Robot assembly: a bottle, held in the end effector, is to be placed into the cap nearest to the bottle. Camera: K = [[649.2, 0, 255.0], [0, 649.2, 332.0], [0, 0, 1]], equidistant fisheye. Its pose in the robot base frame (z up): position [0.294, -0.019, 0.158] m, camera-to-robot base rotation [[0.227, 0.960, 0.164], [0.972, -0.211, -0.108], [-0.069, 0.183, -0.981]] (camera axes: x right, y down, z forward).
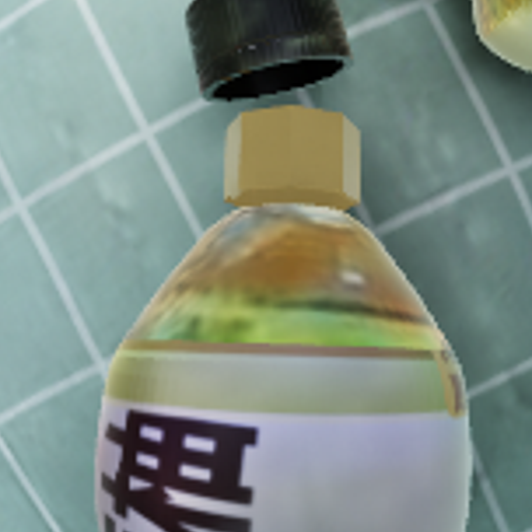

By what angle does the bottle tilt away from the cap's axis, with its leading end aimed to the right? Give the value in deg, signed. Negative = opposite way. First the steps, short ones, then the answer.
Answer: Leading end at (293, 129)
50 mm back along its center line: (285, 393)
If it were straight, that would be at (348, 378)
The difference has a component of 61.6 px to the left
At about 5.23 px/mm, that's 61.6 / 5.23 = 11.8 mm
Its back end leans asin(11.8 / 50) = 14° that way, so its leading end points to the right
Answer: +14

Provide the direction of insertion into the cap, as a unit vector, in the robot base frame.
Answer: [-1.00, 0.00, -0.01]

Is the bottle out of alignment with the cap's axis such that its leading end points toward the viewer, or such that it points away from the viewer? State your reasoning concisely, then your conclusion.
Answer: If it were straight, the bottle would be seen about 82° from end-on
It's seen about 70° from end-on
Its back end leans 82 - 70 = 12° toward the viewer, so its leading end points away from the viewer
Answer: Away

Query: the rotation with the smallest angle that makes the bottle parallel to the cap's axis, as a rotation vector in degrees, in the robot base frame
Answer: [0, 12, 14]
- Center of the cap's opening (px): (278, 80)
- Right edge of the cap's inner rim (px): (344, 65)
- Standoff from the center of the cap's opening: 10.7 mm
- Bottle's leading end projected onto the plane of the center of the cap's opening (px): (280, 76)
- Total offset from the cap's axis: 2.7 mm
